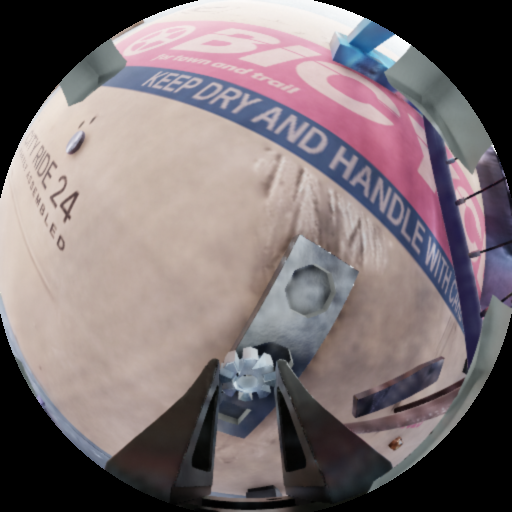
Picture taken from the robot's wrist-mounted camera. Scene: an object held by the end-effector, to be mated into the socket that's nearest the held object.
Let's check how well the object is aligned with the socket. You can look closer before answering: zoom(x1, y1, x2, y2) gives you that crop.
zoom(170, 260, 350, 440)
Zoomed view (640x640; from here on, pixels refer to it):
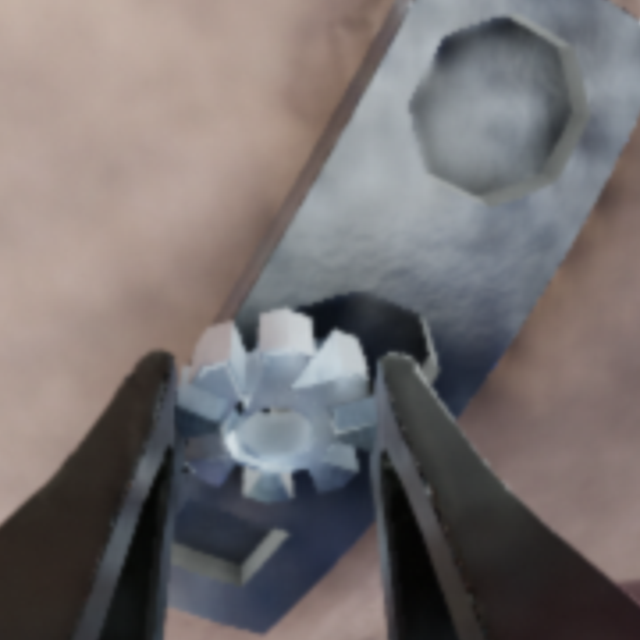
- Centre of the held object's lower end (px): [275, 389]
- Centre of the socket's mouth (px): [348, 371]
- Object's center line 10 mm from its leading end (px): [276, 426]
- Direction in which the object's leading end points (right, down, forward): [-0.05, 0.00, 1.00]

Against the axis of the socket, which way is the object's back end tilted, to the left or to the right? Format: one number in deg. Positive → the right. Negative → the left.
-0.6

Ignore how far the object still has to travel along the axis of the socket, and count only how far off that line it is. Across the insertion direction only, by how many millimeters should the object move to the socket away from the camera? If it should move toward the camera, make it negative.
+4 mm

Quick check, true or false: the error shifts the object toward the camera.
True
